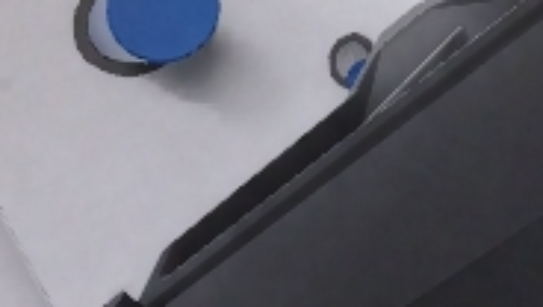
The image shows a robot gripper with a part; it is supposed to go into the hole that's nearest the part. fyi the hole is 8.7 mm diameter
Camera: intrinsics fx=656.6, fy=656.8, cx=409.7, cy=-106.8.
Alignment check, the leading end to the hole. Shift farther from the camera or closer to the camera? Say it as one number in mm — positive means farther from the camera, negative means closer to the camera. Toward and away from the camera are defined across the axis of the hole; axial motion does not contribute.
0.0

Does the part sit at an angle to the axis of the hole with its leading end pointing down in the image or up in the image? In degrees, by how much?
Hard to tell from this view: somewhere between 6 degrees up and 42 degrees down. A closer look or another angle would help.

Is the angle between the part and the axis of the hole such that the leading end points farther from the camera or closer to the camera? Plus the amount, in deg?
Can't tell exactly from this view: probably between 19 degrees closer and 29 degrees farther. I'd look again from closer, or from another side.

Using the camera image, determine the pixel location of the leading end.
(361, 80)

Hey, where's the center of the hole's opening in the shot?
(353, 61)

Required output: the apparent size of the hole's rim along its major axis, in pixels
39 px

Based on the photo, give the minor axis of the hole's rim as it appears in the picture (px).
34 px

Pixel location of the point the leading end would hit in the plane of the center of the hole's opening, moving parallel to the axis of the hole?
(352, 79)

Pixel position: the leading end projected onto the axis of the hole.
(362, 61)
